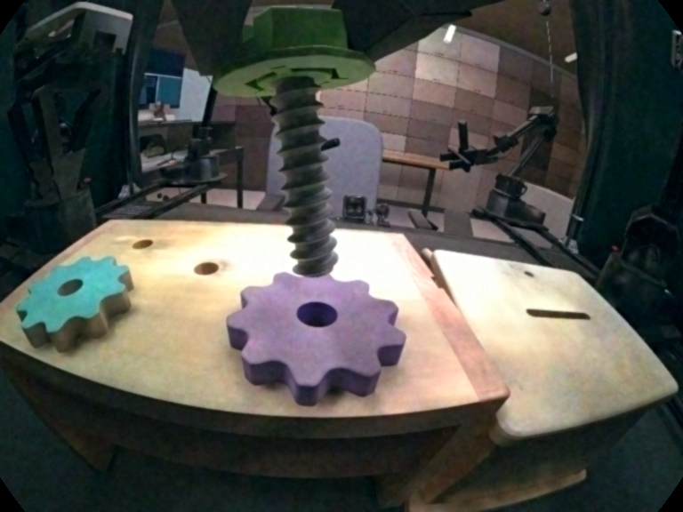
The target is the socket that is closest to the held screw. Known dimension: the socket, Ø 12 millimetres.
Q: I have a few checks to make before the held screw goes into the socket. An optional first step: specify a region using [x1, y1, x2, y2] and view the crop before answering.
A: [140, 90, 480, 430]
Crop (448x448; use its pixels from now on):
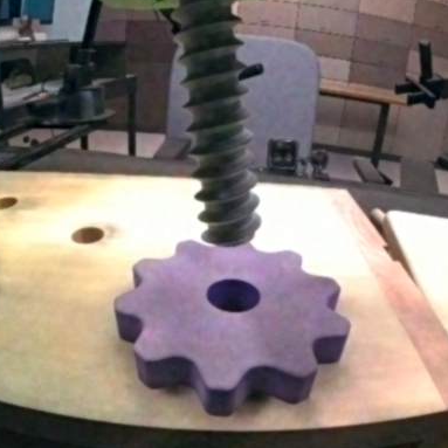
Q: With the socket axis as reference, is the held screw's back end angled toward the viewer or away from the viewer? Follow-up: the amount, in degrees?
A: Away, 3 degrees
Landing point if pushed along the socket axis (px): [225, 305]
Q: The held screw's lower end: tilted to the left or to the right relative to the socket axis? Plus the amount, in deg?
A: Right, 11 degrees
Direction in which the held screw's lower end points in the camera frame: [0.08, 0.92, 0.39]
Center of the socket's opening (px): [233, 294]
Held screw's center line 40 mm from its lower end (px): [203, 19]
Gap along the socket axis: 16.6 mm
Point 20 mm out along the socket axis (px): [239, 213]
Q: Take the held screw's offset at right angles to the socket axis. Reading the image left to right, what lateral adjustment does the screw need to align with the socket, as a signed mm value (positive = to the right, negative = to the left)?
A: +1.7 mm
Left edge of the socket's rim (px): [206, 292]
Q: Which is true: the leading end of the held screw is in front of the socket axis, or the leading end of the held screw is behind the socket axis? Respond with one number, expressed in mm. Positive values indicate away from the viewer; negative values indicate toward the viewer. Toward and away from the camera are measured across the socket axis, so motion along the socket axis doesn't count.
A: -4.0
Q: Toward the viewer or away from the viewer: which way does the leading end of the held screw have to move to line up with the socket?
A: Away
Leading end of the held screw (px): [229, 238]
